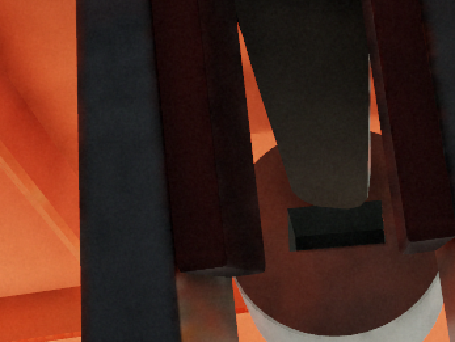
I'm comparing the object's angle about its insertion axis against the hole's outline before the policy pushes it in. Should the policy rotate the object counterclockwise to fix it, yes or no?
Yes.
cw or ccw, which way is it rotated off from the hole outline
cw
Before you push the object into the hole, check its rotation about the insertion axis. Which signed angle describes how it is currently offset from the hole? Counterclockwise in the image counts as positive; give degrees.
-11°
